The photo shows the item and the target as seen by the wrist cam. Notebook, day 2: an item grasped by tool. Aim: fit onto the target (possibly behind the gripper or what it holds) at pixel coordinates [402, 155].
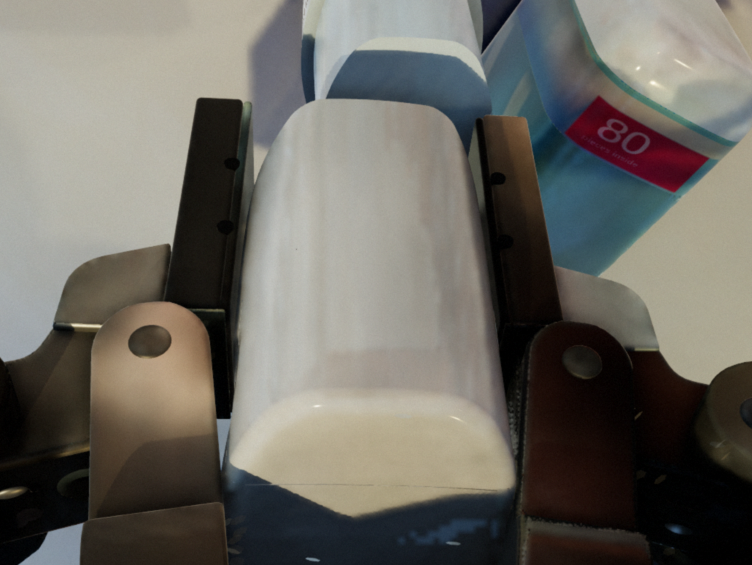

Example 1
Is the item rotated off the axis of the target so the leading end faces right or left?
Right
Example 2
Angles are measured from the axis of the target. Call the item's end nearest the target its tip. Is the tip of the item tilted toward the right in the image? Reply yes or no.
yes
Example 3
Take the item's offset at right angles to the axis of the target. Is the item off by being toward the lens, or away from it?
Toward the lens, 1 mm.
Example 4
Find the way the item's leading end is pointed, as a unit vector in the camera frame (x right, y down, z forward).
[-0.05, -0.67, 0.74]
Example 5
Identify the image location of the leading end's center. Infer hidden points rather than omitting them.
(361, 239)
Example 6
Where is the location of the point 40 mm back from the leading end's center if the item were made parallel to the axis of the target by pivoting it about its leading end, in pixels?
(375, 503)
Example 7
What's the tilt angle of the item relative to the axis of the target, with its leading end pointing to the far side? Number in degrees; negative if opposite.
0
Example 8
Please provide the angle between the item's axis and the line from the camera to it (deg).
43°
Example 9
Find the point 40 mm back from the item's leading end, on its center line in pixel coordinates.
(364, 503)
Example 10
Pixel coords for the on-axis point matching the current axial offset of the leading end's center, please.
(411, 238)
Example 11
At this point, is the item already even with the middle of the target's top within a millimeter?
No
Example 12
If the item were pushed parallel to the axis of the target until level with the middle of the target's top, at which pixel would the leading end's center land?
(356, 156)
